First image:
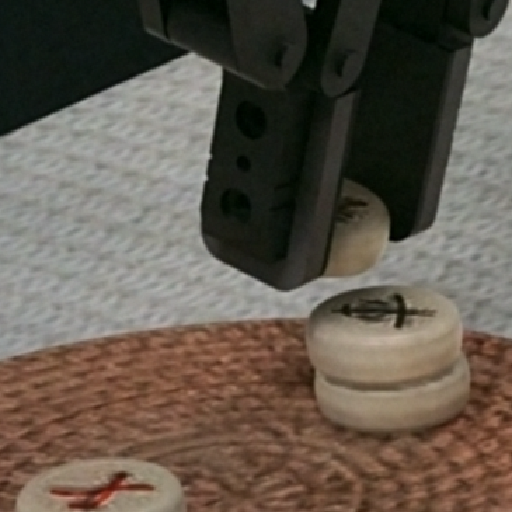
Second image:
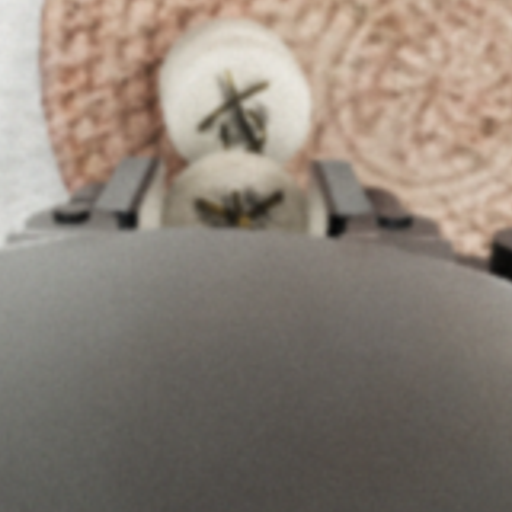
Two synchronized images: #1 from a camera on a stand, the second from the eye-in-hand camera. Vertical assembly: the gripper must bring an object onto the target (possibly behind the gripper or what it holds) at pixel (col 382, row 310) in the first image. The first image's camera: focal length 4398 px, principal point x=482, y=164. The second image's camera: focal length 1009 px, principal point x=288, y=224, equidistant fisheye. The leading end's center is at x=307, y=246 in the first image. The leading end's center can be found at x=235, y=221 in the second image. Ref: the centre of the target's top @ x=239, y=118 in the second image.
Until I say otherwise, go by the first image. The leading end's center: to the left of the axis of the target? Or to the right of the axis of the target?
left
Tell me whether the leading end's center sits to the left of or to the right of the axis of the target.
left
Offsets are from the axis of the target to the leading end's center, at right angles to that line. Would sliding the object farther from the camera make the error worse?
Yes
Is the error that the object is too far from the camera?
Yes
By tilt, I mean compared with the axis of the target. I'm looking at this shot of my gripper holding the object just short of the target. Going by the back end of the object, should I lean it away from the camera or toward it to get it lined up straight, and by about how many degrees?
Away from the camera, 5°
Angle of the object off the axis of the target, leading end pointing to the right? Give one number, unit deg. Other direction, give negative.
-13
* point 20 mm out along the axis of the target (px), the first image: x=376, y=200
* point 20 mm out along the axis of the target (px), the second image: x=246, y=170
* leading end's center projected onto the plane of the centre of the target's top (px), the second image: x=232, y=198
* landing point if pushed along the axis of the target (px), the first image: x=310, y=291
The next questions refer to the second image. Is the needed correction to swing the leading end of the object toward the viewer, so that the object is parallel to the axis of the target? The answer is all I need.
yes
